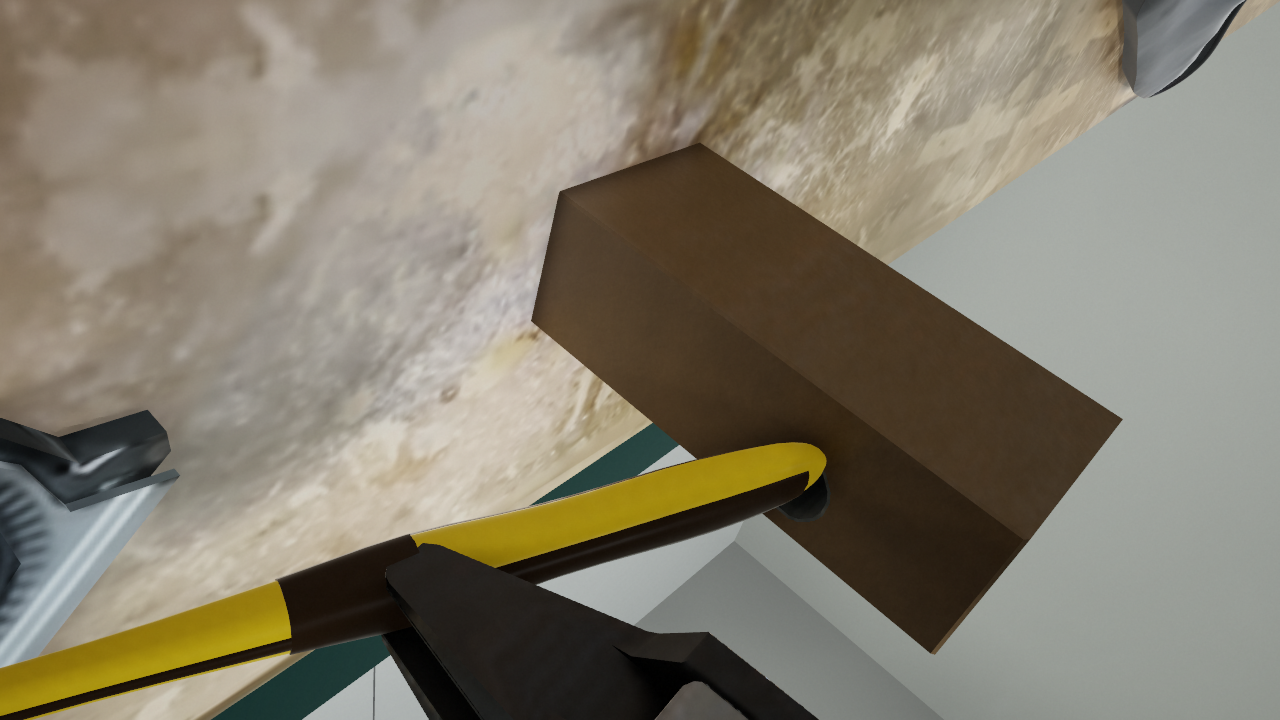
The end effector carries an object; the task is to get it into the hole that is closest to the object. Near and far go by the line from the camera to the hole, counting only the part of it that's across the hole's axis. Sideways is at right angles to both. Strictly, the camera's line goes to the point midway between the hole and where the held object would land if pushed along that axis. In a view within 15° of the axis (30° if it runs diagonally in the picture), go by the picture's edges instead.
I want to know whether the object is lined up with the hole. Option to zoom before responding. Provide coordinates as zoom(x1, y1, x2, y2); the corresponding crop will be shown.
zoom(600, 300, 990, 690)
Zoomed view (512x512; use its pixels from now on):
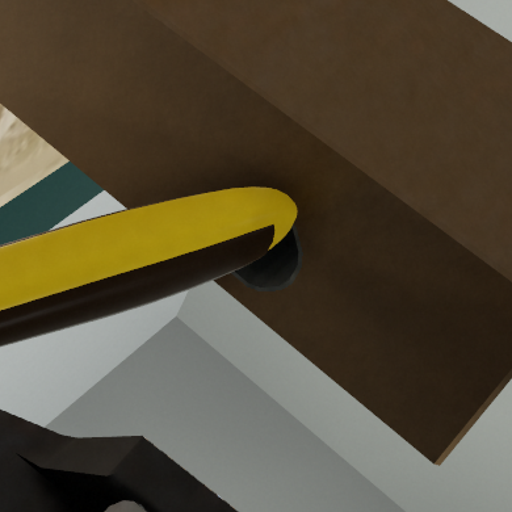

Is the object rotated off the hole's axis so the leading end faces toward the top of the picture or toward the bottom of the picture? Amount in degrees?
Down, 18°

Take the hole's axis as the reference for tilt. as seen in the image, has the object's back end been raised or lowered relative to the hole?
it's been raised.

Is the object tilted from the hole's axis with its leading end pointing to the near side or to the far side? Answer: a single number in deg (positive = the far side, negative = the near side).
-5

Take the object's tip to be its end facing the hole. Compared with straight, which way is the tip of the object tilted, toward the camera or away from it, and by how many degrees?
Toward the camera, 5°

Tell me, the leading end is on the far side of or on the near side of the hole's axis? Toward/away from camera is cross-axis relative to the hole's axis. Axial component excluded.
Near side

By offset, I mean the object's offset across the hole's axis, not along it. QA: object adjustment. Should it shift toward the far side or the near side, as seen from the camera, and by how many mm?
Far side, 9.4 mm

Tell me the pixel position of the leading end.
(288, 212)

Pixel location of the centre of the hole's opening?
(257, 244)

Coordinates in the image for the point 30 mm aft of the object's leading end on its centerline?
(76, 274)

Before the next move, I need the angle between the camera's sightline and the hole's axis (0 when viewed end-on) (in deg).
45°

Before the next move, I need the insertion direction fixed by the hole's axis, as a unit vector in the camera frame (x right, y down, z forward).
[0.65, -0.37, 0.66]

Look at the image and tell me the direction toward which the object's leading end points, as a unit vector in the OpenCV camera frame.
[0.84, -0.16, 0.51]

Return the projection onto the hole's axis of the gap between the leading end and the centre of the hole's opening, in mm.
2.1 mm

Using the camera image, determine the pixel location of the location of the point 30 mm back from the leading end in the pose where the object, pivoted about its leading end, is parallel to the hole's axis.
(132, 341)

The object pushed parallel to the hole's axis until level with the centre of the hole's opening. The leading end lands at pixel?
(297, 205)

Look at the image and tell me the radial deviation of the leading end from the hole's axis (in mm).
9.4 mm
